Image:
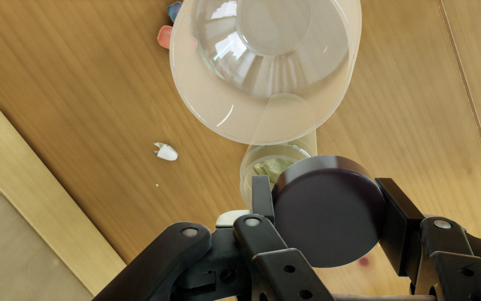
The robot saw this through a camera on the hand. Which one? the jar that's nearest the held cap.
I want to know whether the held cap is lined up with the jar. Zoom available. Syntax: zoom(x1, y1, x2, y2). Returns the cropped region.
zoom(190, 50, 440, 300)
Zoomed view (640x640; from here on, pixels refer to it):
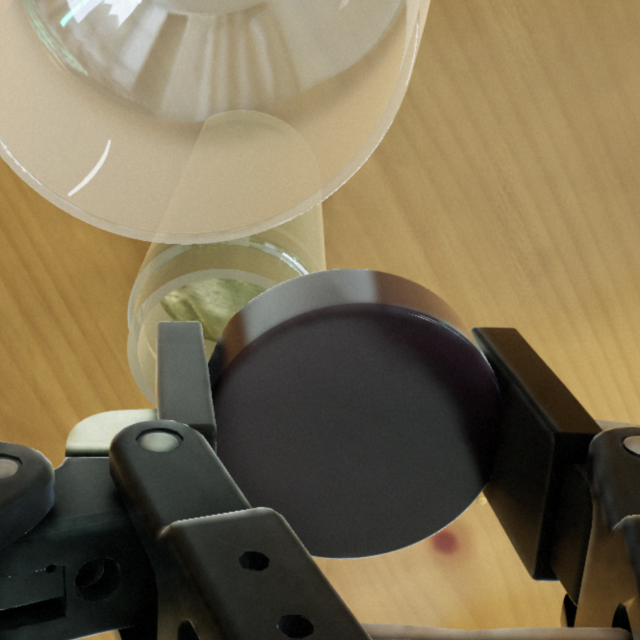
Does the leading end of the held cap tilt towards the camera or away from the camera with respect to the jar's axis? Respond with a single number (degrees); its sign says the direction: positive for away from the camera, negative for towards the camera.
3.0
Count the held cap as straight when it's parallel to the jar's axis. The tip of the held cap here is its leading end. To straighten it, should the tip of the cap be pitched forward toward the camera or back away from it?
The tip should be pitched forward toward the camera.
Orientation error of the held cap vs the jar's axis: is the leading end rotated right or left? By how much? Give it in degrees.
left, 6.8 degrees
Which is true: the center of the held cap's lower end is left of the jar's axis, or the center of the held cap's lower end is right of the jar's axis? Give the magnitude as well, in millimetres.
right, 19.7 mm
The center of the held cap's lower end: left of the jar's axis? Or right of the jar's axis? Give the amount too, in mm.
right, 19.7 mm
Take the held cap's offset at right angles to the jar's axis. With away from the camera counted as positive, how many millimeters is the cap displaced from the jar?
-16.3 mm
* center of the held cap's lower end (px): [338, 396]
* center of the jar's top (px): [224, 355]
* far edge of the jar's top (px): [224, 435]
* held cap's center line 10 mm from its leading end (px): [350, 433]
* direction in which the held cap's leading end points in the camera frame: [0.02, -0.41, 0.91]
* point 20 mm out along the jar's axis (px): [218, 416]
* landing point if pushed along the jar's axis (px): [330, 284]
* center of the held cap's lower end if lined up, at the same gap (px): [212, 473]
